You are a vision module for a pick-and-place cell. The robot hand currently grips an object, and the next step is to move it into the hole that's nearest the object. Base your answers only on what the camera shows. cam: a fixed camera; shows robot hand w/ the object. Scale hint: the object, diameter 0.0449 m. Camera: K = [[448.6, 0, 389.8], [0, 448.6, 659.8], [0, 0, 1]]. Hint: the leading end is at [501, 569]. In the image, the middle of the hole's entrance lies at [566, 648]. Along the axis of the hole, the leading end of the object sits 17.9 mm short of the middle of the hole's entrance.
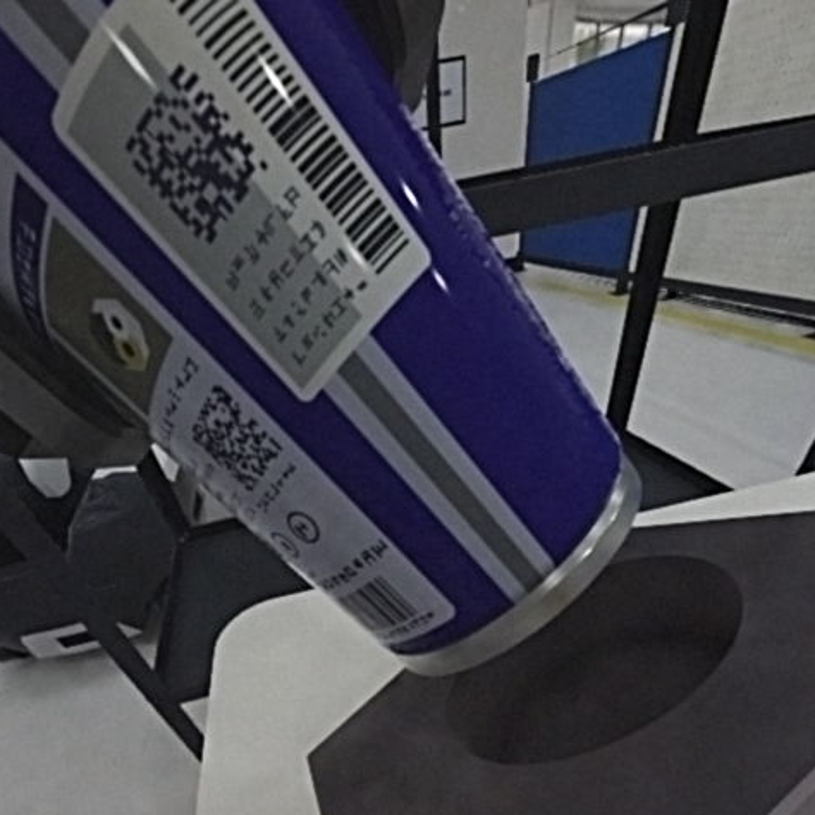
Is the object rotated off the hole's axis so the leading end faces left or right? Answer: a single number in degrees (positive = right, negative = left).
6
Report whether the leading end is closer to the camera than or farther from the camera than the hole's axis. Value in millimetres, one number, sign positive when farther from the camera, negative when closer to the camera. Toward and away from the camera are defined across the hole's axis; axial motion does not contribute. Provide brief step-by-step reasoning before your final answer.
Leading end at [501, 569], hole at [566, 648]
Gap along the axis ≈ 17.9 mm
Pushed straight in, it lands at [555, 649]
Its miss has a component of 4.7 px farther from the camera
Scale that way ≈ 3.01 px/mm
Offset = 4.7 / 3.01 = 1.6 mm
So: 1.6
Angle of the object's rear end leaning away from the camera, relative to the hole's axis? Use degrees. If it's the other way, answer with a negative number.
-4
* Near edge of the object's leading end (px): [541, 629]
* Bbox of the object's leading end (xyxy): [402, 465, 644, 677]
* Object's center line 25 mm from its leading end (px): [395, 446]
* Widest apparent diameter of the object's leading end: 302 px
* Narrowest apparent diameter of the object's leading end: 115 px
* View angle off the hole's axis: 59°
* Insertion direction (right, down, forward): [0.61, 0.72, 0.34]
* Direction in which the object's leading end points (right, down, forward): [0.69, 0.62, 0.36]
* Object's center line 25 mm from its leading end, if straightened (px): [410, 431]
